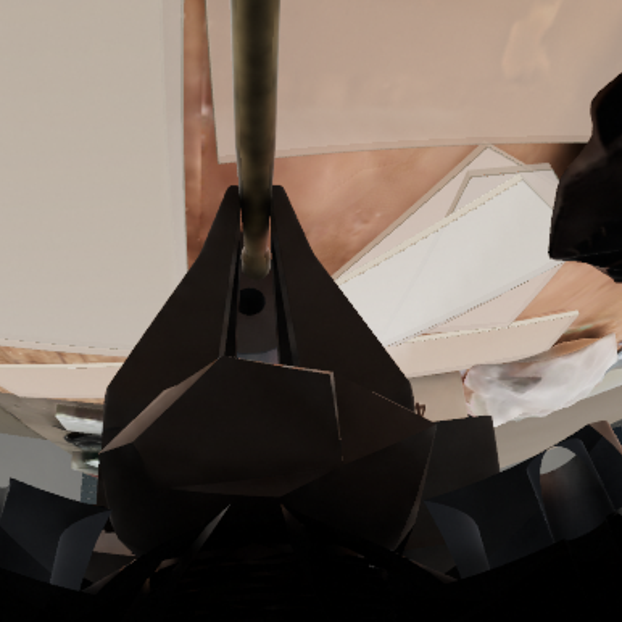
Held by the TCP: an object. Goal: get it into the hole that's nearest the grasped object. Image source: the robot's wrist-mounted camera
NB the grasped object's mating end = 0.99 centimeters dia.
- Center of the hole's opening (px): (249, 301)
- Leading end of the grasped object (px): (256, 268)
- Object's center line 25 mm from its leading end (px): (255, 230)
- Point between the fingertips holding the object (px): (255, 197)
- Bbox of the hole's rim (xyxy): [233, 287, 265, 315]
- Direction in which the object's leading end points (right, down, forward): [-0.02, 0.51, 0.86]
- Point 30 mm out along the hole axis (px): (249, 259)
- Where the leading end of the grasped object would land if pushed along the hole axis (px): (255, 295)
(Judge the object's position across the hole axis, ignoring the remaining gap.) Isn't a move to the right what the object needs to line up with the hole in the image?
No
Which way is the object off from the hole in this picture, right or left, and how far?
Right, 2.3 mm
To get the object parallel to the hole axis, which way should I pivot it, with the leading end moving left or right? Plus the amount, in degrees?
Left, 1°
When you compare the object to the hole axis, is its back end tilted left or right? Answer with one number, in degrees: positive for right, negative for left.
-1
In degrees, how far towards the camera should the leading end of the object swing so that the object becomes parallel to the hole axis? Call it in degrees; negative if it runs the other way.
4
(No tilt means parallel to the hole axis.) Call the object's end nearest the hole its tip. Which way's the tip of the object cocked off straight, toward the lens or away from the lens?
Away
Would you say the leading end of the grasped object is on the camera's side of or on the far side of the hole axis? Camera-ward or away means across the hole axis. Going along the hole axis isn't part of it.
Far side
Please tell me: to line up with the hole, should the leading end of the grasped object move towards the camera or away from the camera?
Towards
